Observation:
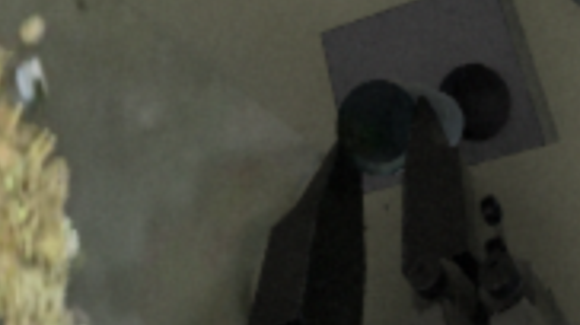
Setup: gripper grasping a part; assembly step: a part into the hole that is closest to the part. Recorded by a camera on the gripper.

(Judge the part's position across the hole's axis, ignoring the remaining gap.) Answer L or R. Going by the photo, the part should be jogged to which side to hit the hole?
R
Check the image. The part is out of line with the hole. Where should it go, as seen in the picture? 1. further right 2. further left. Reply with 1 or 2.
1
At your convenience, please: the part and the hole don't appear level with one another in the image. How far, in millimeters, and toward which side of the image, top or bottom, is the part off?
Toward the bottom, 6 mm
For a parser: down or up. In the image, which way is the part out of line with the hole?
down
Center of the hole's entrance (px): [473, 101]
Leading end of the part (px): [435, 121]
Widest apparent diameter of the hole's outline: 79 px
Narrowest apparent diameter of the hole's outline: 74 px
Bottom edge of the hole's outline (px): [474, 142]
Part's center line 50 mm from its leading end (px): [380, 126]
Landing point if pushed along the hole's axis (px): [437, 121]
